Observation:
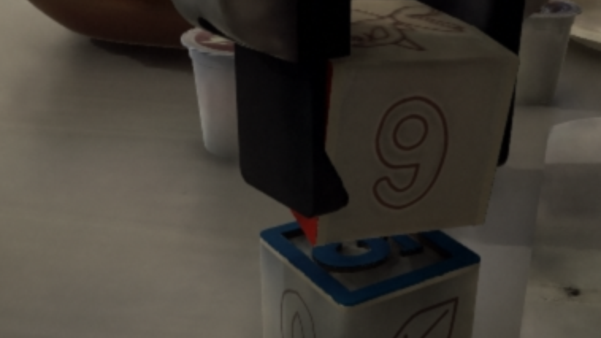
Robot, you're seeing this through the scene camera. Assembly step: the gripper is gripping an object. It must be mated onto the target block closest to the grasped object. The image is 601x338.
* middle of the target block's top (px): (368, 243)
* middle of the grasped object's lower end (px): (367, 193)
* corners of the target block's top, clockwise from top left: (255, 230), (388, 195), (485, 257), (343, 306)
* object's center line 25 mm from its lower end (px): (384, 54)
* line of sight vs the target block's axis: 61°
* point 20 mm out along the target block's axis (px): (373, 140)
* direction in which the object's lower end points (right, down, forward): [-0.11, 0.85, 0.52]
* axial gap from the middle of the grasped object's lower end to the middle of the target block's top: 10 mm
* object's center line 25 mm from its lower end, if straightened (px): (373, 51)
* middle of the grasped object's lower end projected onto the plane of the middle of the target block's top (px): (364, 244)
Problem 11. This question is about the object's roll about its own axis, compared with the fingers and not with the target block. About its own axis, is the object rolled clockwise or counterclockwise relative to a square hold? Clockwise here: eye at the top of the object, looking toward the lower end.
clockwise
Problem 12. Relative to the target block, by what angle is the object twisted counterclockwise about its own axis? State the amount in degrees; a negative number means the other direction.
-12
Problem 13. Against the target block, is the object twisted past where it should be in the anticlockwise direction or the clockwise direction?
clockwise
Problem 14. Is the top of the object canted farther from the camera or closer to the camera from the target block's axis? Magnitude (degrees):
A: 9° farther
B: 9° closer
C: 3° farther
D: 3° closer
D
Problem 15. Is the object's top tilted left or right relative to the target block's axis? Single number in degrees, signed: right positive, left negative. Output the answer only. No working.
4
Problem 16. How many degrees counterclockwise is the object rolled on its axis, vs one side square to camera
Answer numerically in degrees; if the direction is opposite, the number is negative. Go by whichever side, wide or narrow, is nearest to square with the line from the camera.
26
